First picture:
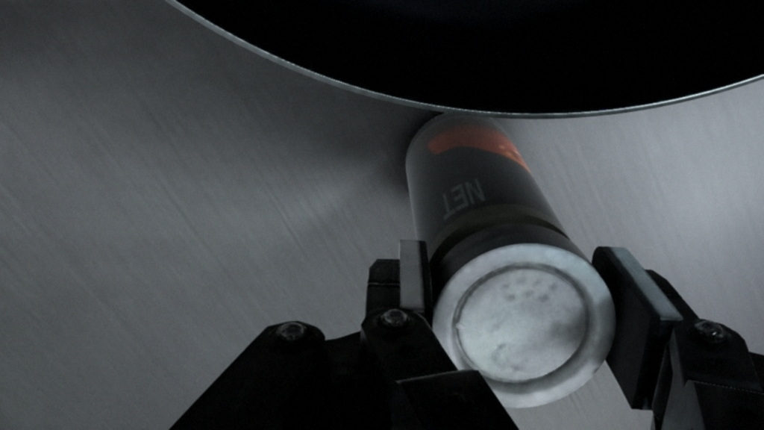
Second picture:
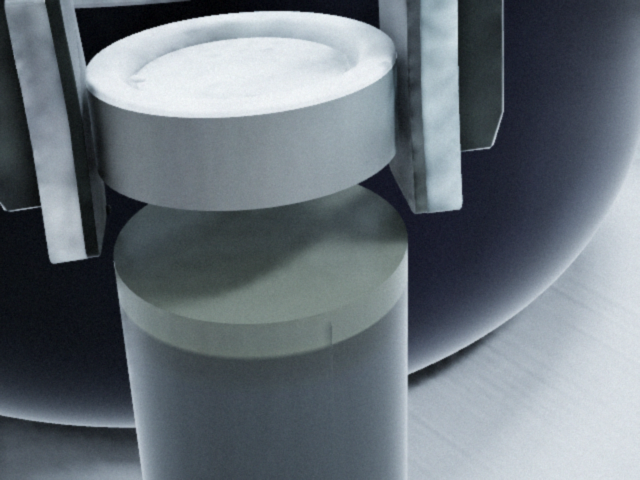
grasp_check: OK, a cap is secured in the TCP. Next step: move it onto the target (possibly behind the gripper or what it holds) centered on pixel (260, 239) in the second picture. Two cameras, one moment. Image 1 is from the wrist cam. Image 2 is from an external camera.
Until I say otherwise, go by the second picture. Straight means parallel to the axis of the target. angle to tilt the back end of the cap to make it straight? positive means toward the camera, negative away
+5°
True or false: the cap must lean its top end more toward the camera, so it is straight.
True
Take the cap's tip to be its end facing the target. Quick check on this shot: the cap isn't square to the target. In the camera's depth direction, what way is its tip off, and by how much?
Toward the camera, 5°
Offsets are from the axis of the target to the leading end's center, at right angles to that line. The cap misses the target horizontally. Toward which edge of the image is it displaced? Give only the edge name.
left
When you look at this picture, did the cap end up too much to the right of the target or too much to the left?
left
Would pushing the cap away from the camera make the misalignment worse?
Yes
